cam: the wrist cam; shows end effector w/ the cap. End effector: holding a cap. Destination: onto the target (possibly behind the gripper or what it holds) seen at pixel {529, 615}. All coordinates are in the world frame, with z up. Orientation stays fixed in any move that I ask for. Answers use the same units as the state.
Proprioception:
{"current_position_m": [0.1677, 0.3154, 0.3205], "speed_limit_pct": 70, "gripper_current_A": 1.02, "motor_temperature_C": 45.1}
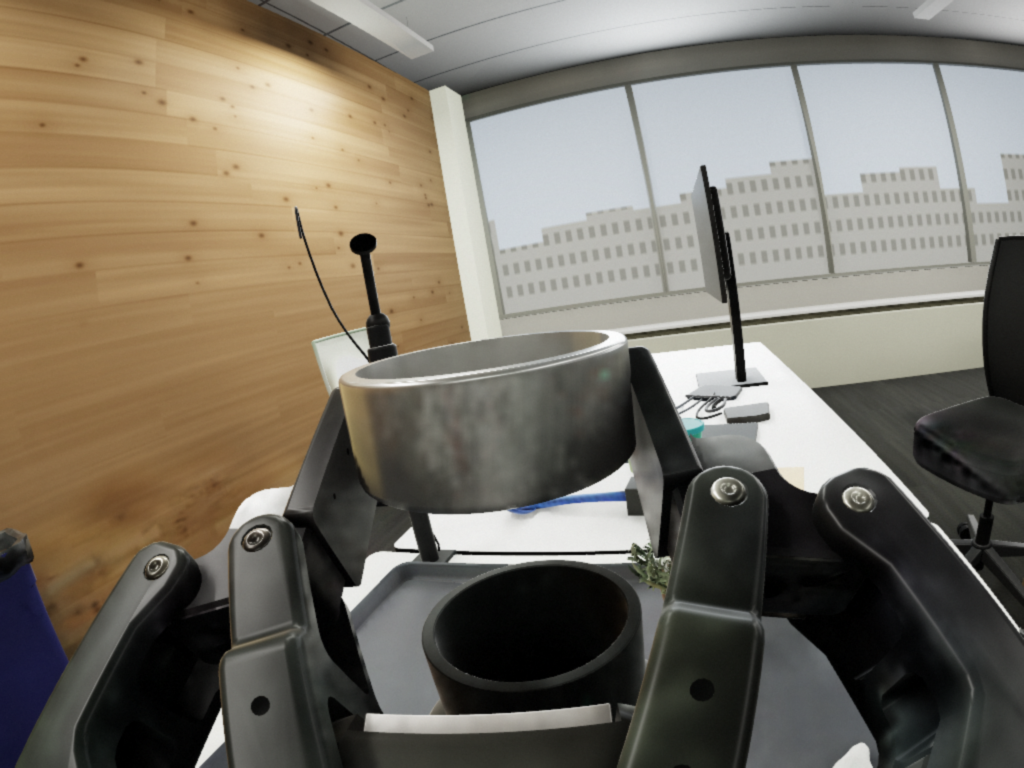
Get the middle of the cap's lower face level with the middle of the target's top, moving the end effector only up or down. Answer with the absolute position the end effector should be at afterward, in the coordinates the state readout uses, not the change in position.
[0.1677, 0.3154, 0.2851]

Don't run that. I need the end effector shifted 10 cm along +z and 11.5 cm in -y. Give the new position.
[0.1677, 0.2004, 0.4205]
